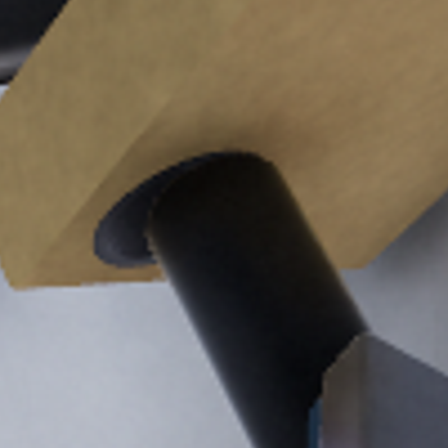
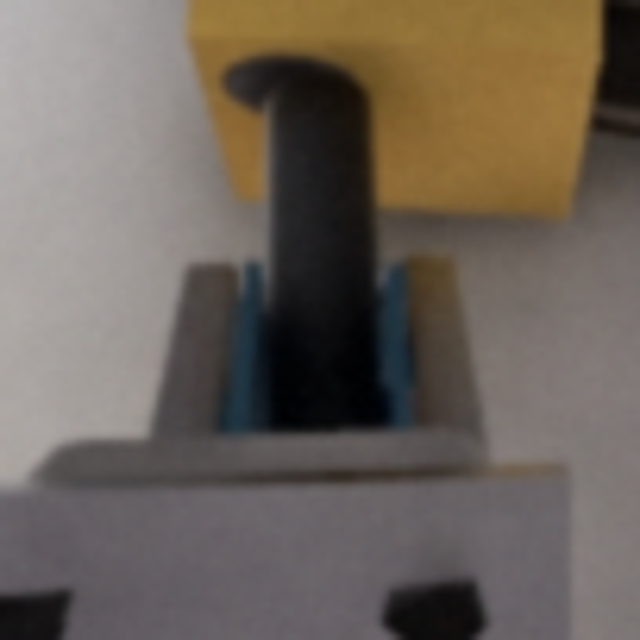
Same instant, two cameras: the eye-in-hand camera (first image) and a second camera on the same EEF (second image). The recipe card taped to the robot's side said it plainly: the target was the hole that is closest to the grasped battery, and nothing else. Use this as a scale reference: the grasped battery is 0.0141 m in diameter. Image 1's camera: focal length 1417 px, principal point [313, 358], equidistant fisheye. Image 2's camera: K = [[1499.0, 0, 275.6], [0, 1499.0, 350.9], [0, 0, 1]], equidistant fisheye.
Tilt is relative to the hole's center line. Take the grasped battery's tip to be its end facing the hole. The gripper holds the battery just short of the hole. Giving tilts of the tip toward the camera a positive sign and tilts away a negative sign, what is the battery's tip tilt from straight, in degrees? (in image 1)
-9°
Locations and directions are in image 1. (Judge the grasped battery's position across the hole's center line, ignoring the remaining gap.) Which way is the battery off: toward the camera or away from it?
Toward the camera, 2 mm.
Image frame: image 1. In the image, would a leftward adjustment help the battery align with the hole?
Yes
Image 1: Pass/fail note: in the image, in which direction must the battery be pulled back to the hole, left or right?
Left
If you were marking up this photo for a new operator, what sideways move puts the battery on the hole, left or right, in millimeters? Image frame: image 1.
Left, 3 mm
